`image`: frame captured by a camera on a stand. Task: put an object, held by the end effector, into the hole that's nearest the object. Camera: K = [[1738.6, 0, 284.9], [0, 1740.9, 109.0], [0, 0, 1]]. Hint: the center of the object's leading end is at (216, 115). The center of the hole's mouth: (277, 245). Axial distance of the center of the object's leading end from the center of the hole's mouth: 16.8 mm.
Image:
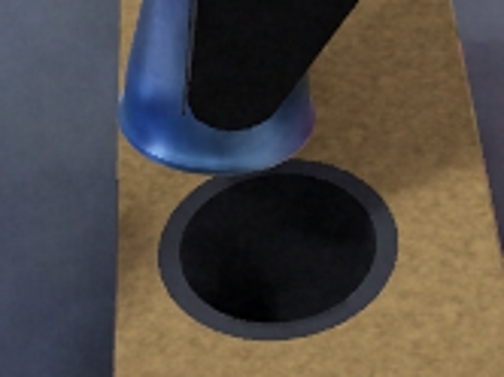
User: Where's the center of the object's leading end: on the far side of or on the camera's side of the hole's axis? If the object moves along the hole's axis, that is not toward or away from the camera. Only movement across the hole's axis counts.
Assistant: far side

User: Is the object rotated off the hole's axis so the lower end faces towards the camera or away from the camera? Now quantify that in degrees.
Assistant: towards, 7.5°

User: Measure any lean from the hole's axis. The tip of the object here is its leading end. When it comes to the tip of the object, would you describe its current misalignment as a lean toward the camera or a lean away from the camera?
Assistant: Toward

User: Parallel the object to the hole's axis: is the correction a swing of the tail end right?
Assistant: no

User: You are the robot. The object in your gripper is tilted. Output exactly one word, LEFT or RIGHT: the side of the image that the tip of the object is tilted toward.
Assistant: LEFT
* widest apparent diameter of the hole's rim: 198 px
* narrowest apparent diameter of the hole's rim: 148 px
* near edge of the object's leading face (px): (225, 176)
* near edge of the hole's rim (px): (289, 321)
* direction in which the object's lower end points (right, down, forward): [-0.05, 0.81, 0.58]
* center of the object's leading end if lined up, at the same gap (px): (262, 123)
